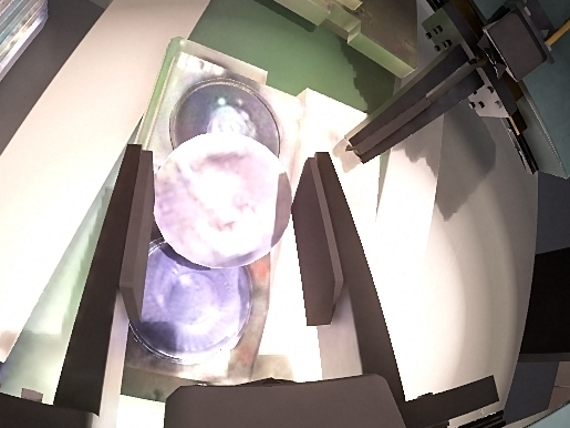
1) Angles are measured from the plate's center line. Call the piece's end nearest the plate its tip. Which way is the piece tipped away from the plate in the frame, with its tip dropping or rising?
dropping
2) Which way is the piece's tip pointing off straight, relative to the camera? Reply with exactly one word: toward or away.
away
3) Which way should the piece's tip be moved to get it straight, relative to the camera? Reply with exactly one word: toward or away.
toward
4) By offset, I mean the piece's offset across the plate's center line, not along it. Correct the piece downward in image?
Yes
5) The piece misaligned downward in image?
No
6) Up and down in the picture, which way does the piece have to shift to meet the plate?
Down
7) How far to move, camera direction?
3.5 mm away from the camera.
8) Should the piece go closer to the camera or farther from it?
Farther
